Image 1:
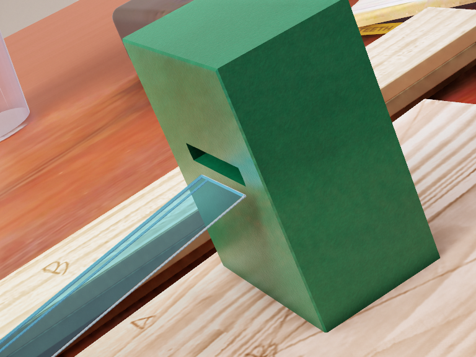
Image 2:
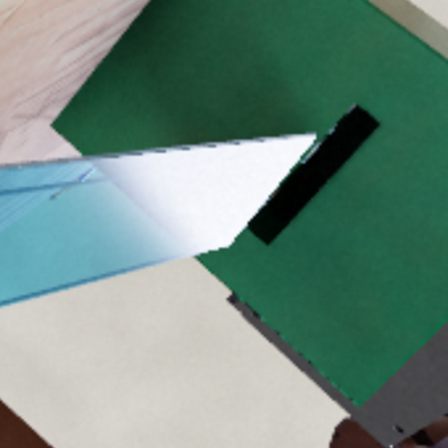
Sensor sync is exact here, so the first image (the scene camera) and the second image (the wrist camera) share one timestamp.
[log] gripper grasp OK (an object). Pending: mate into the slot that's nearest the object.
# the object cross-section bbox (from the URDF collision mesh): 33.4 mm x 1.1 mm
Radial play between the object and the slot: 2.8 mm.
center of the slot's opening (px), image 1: (214, 163)
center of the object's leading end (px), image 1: (223, 184)
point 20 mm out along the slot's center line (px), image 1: (160, 195)
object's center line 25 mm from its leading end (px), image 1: (161, 236)
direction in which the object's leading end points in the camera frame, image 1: [0.75, -0.62, 0.22]
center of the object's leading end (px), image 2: (271, 189)
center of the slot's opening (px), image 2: (310, 175)
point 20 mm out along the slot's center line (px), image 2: (293, 193)
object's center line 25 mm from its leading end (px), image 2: (230, 197)
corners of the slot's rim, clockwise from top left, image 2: (355, 102), (381, 122), (267, 246), (243, 225)
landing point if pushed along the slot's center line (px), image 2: (273, 187)
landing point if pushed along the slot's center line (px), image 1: (230, 180)

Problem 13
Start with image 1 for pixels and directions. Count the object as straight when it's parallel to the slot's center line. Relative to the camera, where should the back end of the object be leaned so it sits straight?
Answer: Toward the camera

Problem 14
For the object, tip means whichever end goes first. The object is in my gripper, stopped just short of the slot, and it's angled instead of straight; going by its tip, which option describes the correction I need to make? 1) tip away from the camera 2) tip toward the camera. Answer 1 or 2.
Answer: 1

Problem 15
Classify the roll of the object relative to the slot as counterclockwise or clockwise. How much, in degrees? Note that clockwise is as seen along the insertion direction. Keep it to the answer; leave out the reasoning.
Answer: 3° counterclockwise

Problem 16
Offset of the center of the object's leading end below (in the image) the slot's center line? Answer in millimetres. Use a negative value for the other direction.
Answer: 6.9

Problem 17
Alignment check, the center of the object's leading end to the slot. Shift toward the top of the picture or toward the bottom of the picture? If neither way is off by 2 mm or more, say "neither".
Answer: up

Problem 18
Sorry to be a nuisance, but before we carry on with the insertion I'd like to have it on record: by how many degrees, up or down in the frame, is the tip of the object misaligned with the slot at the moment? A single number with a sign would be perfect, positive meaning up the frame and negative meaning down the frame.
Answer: +9°

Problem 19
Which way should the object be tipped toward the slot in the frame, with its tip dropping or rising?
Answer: dropping

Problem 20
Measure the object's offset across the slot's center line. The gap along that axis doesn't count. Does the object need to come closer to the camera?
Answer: No.
